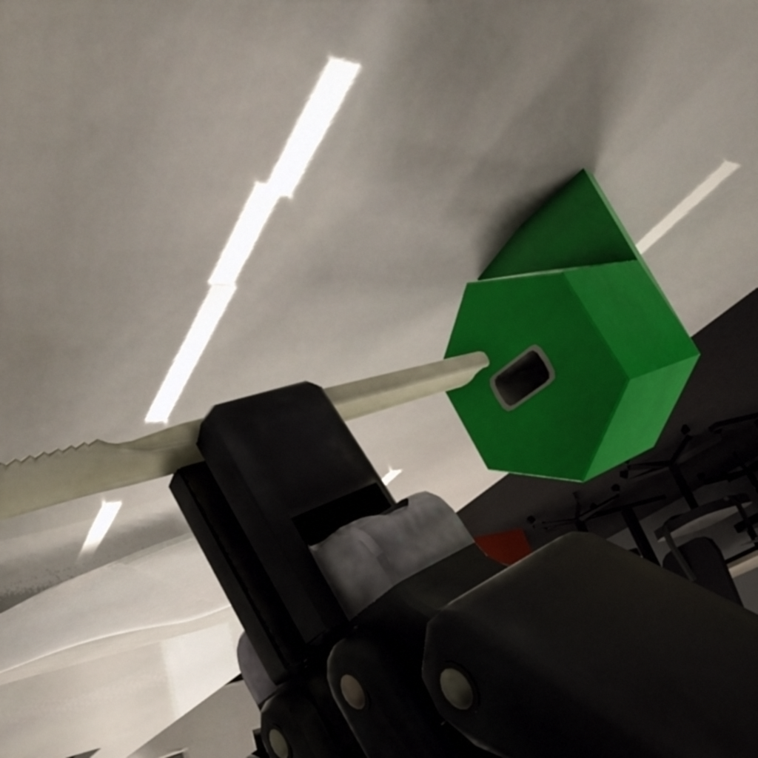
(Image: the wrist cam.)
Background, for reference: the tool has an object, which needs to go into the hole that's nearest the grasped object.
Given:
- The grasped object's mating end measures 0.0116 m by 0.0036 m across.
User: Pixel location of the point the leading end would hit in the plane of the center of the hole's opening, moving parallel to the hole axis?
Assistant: (526, 354)

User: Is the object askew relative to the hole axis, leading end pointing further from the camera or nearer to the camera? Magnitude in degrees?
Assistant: Further, 1°

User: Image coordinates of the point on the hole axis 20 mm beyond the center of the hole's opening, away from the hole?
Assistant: (467, 395)

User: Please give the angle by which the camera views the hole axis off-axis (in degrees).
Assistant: 38°

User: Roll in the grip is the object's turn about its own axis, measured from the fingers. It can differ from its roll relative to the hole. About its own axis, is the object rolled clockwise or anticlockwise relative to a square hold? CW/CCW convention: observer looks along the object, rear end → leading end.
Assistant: Clockwise

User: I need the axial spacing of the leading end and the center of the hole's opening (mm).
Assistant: 18 mm

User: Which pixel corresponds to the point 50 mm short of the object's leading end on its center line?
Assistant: (300, 415)

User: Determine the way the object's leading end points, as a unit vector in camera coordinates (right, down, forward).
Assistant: [0.71, -0.18, 0.68]

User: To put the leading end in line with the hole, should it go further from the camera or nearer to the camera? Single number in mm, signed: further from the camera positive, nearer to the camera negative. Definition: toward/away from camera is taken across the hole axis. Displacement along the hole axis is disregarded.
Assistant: 4

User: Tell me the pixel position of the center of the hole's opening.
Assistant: (521, 378)

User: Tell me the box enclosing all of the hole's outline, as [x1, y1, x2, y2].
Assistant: [494, 350, 549, 405]

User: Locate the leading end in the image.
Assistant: (477, 367)
